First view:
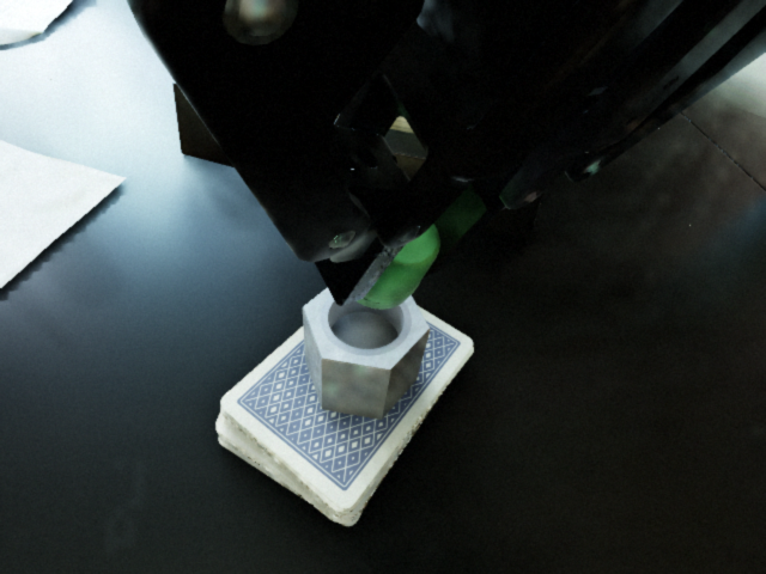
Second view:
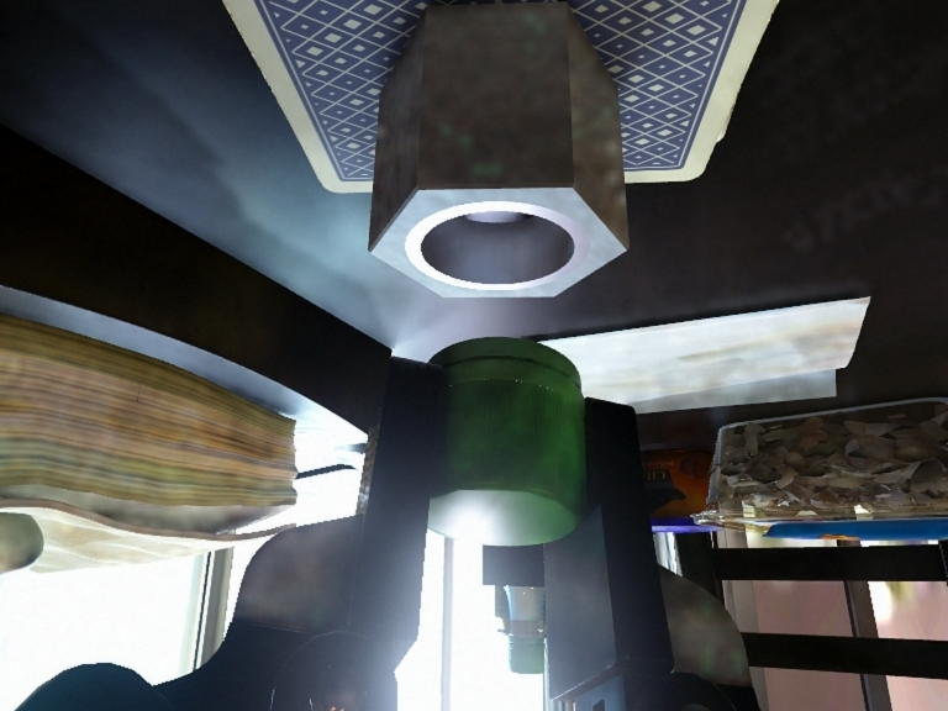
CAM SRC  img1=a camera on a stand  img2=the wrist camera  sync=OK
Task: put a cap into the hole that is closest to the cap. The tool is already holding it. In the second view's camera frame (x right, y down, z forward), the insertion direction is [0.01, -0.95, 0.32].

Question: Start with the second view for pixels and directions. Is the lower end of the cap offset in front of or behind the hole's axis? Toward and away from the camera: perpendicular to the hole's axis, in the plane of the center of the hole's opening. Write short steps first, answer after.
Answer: The second view: leading end at (501, 382), hole at (497, 251)
The first view: leading end at (374, 274), hole at (366, 317)
Let g be the gap along the axis, d the offset away from the second view's camera, and s the offset to the right in the second view
s ≈ 0.7 mm
In the second view it looks 20.4 mm out along the axis: 0.88 g + 0.47 d = 20.4
In the first view it looks 1.3 mm across the axis (right is positive): -0.81 d - 0.58 s = 1.3
Solving: g = 24.3 mm, d = -2.1 mm
So: In front

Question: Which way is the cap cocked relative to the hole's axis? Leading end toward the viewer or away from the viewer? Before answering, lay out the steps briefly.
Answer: If it were straight, the cap would be seen about 74° from end-on
It's seen about 58° from end-on
Its rear end leans 74 - 58 = 16° toward the viewer, so its leading end points away from the viewer
So: Away

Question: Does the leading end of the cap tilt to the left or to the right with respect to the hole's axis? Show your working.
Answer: Leading end at (501, 382)
20 mm back along its center line: (496, 502)
If it were straight, that would be at (501, 511)
The difference has a component of 4.6 px to the left
At about 6.91 px/mm, that's 4.6 / 6.91 = 0.7 mm
Its rear end leans asin(0.7 / 20) = 2° that way, so its leading end points to the right
So: Right
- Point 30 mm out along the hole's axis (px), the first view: (372, 256)
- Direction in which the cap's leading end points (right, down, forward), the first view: [-0.31, 0.52, 0.80]
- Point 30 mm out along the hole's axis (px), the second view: (496, 420)
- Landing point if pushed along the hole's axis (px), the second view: (501, 246)
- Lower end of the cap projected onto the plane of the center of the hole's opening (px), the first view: (369, 321)

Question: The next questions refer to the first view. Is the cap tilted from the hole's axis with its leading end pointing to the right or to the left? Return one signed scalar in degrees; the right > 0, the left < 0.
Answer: -14
